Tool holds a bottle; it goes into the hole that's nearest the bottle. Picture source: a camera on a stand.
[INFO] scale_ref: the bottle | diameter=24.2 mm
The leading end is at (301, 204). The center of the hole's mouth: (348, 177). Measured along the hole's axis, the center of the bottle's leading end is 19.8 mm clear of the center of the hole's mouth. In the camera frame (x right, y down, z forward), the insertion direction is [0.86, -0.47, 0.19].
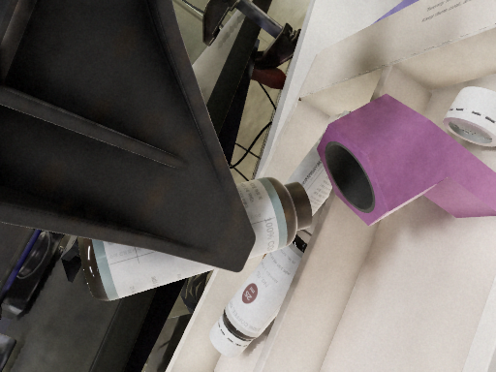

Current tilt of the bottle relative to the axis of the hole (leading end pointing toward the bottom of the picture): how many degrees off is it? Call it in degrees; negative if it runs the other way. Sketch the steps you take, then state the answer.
Leading end at (301, 204)
50 mm back along its center line: (154, 245)
If it were straight, that would be at (167, 280)
The difference has a component of 35.9 px toward the top of the picture
At about 3.22 px/mm, that's 35.9 / 3.22 = 11.1 mm
Its back end leans asin(11.1 / 50) = 13° that way, so its leading end points toward the bottom of the picture
Answer: 13
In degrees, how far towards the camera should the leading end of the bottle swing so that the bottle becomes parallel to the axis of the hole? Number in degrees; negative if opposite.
6
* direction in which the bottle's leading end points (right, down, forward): [0.93, -0.24, 0.26]
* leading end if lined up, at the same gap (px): (300, 204)
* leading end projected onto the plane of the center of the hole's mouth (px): (349, 177)
